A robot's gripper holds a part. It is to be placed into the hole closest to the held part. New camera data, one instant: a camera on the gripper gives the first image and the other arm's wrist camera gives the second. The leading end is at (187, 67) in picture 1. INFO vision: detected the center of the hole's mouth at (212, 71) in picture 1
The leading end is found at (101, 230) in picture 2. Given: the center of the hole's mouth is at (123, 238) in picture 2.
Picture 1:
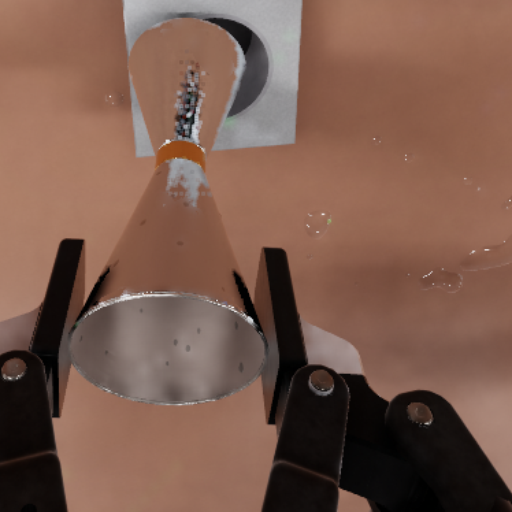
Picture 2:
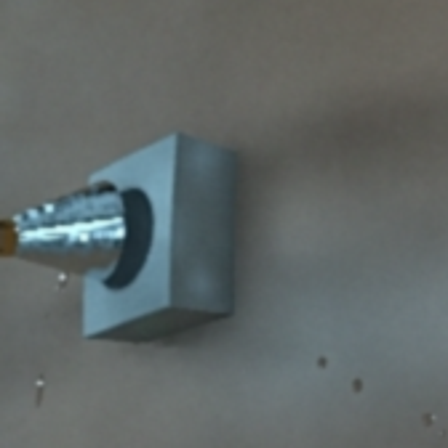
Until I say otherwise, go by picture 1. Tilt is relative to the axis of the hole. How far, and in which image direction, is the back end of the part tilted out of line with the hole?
10° to the left

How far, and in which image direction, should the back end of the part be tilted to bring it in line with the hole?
10° to the right

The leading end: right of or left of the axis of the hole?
left

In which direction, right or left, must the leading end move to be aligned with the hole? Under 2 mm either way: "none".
right

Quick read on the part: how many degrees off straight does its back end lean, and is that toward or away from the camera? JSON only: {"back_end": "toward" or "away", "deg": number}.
{"back_end": "away", "deg": 7}

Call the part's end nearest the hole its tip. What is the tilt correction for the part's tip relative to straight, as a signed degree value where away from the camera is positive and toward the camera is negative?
+7°

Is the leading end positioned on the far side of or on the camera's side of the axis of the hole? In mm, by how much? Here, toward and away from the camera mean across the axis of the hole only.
camera's side, 7.7 mm

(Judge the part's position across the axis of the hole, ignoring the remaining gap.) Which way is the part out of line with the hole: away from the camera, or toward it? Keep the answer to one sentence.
It is out of line toward the camera.
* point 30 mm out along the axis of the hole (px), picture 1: (223, 110)
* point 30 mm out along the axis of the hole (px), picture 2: (75, 229)
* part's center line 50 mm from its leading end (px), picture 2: (11, 237)
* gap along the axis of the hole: 6.2 mm
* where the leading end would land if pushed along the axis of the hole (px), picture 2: (111, 232)
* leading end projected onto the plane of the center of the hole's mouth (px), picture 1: (185, 60)

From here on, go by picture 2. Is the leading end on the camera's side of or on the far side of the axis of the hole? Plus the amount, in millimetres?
far side, 11.7 mm

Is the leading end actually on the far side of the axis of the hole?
yes
